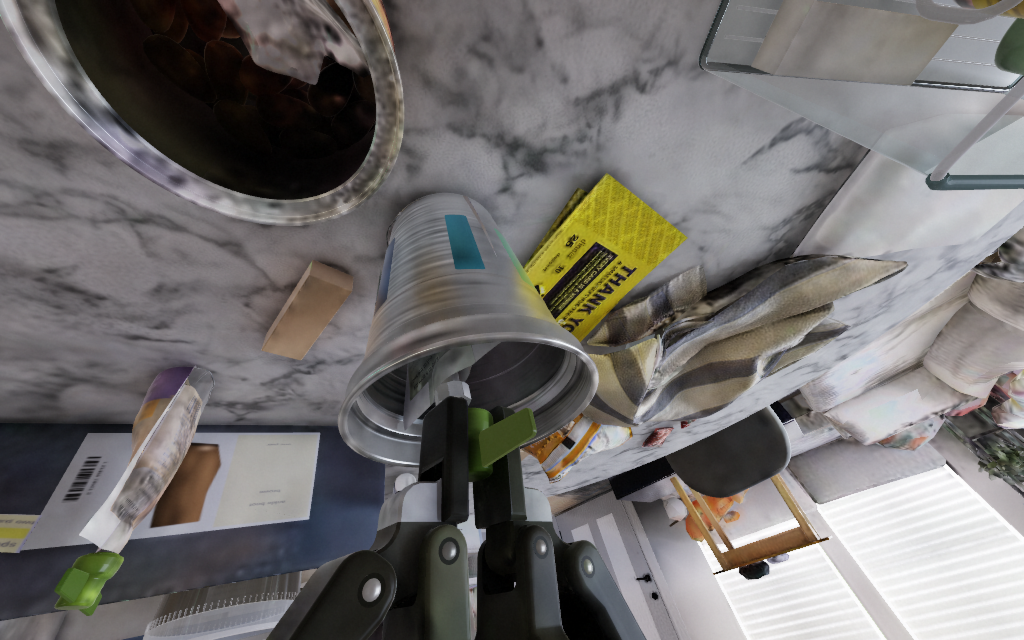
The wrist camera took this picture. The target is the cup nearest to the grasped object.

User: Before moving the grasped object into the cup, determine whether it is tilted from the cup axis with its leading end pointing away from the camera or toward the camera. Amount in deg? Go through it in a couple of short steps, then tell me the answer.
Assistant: If it were straight, the grasped object would be seen about 63° from end-on
It's seen about 65° from end-on
Its tail end leans 65 - 63 = 2° away from the camera, so its leading end points toward the camera
Answer: toward, 2°
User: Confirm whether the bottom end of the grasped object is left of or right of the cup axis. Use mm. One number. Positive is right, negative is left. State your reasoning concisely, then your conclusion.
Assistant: Leading end at (467, 415), cup at (479, 415)
Gap along the axis ≈ 2.1 mm
Pushed straight in, it lands at (467, 410)
Its miss has a component of 11.1 px left
Scale that way ≈ 2.64 px/mm
Offset = 11.1 / 2.64 = 4.2 mm
Answer: -4.2
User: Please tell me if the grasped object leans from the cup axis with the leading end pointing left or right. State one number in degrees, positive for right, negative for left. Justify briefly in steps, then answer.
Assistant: Leading end at (467, 415)
20 mm back along its center line: (473, 470)
If it were straight, that would be at (476, 469)
The difference has a component of 3.7 px left
At about 3.03 px/mm, that's 3.7 / 3.03 = 1.2 mm
Its tail end leans asin(1.2 / 20) = 3° that way, so its leading end points right
Answer: 3
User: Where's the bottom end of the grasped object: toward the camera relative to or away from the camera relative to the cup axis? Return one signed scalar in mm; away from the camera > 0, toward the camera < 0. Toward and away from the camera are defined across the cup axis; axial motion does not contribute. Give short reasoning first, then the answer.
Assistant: Leading end at (467, 415), cup at (479, 415)
Gap along the axis ≈ 2.1 mm
Pushed straight in, it lands at (467, 410)
Its miss has a component of 7.6 px toward the camera
Scale that way ≈ 1.24 px/mm
Offset = 7.6 / 1.24 = 6.1 mm
Answer: -6.1
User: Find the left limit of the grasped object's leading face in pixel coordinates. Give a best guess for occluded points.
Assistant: (444, 419)
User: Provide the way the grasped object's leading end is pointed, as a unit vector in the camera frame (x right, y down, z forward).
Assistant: [-0.17, -0.76, 0.63]
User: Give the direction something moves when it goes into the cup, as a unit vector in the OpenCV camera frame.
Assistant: [-0.23, -0.72, 0.65]
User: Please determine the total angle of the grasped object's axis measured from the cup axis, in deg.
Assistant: 4°
